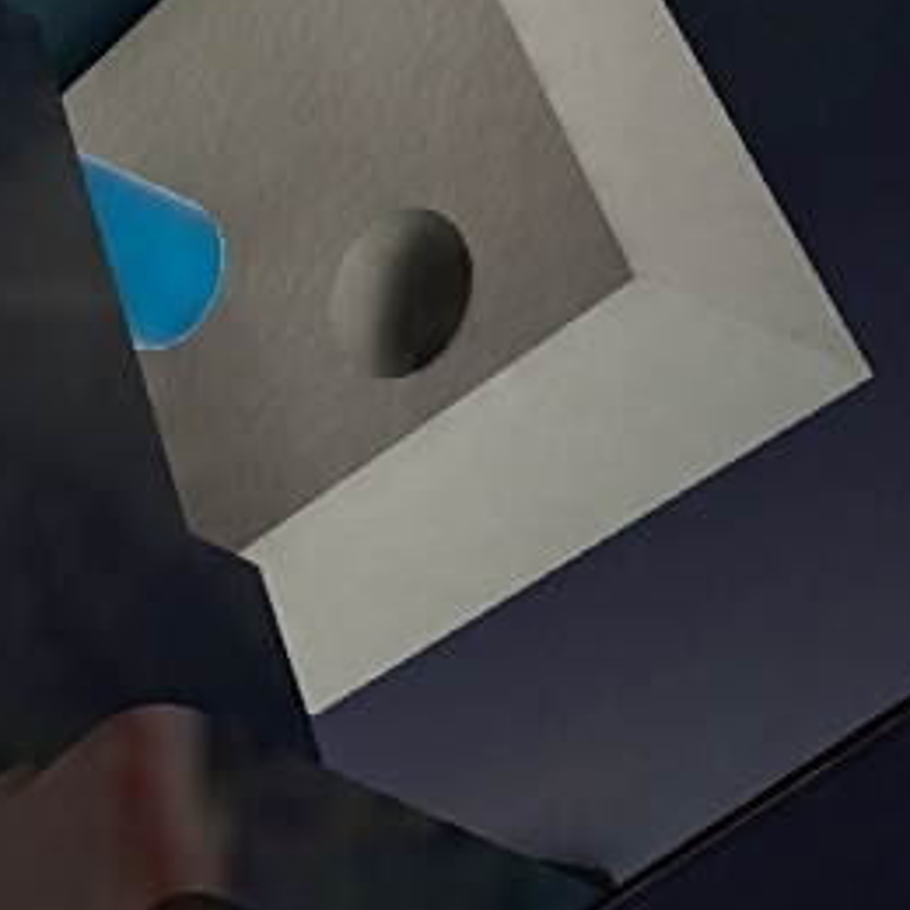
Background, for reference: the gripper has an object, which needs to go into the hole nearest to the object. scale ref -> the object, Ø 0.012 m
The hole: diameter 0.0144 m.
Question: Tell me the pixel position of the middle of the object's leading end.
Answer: (167, 276)
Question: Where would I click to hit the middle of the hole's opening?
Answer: (398, 292)
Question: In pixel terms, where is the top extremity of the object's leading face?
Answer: (196, 204)
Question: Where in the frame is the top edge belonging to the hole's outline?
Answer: (430, 209)
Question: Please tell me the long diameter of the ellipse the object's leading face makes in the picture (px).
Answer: 156 px
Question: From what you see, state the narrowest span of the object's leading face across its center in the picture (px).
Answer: 105 px
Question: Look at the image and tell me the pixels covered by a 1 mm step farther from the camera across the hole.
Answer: 9.4
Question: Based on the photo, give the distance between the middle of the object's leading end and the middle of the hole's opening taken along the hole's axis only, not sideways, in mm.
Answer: 21.2 mm
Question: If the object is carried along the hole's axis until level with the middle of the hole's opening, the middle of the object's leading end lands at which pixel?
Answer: (353, 342)
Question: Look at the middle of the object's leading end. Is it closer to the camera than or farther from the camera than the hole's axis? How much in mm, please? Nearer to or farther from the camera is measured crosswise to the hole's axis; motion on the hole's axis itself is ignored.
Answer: farther, 2.7 mm
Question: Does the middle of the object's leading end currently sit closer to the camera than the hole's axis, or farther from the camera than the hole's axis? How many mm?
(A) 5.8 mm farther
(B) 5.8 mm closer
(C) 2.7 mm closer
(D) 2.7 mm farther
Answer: D
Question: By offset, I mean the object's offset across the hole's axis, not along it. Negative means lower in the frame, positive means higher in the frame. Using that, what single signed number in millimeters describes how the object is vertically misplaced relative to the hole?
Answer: -5.1 mm
